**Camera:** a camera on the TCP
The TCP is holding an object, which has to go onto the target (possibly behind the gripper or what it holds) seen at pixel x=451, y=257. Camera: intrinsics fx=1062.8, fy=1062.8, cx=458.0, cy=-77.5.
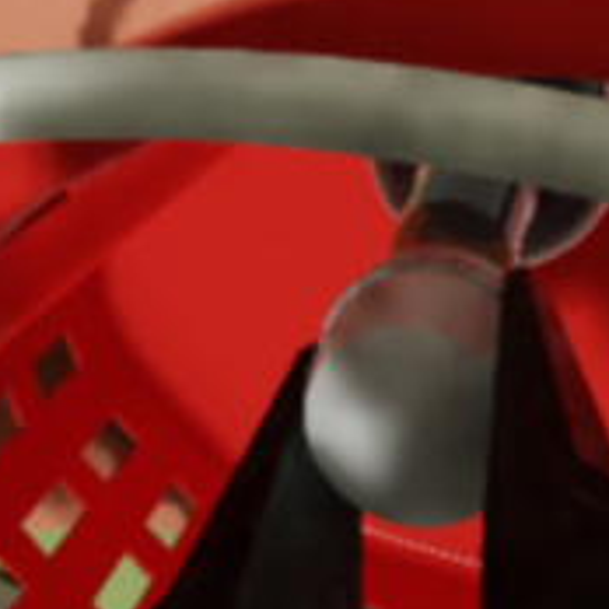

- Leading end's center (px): (441, 338)
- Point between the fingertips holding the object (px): (428, 311)
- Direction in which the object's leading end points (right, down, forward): [0.17, -0.17, 0.97]
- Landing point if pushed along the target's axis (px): (461, 278)
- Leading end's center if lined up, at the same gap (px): (431, 315)
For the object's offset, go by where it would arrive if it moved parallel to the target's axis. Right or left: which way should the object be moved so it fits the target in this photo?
left
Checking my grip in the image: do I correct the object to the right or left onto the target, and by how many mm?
Left, 1.8 mm
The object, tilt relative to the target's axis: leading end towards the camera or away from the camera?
Away
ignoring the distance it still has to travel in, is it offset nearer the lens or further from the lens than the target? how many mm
further from the lens, 2.2 mm
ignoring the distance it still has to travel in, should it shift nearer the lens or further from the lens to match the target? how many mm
nearer the lens, 2.2 mm
